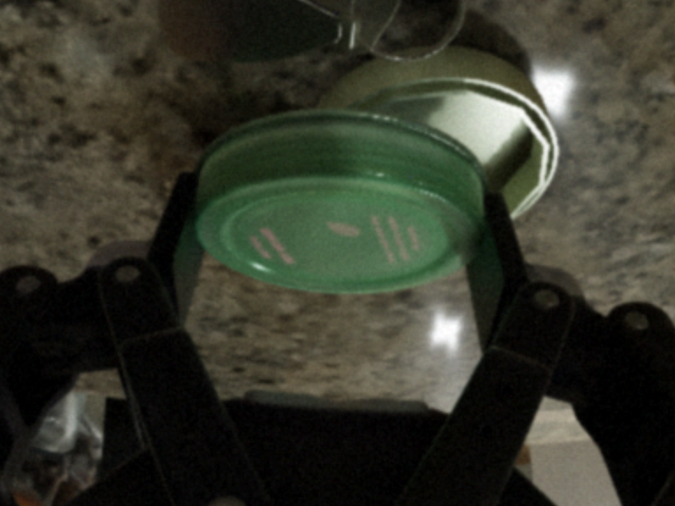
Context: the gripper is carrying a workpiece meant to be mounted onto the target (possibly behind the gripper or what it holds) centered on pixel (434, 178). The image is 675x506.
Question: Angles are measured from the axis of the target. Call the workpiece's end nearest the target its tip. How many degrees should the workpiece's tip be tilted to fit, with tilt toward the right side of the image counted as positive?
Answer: -3°
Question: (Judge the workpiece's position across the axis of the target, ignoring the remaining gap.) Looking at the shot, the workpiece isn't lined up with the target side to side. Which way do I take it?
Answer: Right
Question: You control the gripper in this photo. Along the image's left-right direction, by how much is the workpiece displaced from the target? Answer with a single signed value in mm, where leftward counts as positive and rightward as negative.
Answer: +24.2 mm
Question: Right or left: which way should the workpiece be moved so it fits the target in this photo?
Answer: right
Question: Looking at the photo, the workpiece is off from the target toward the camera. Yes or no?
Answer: Yes
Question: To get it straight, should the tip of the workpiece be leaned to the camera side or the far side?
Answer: Lean it 10° to the far side.
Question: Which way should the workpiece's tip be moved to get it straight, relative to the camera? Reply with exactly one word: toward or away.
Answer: away
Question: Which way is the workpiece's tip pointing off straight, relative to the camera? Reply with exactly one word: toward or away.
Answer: toward
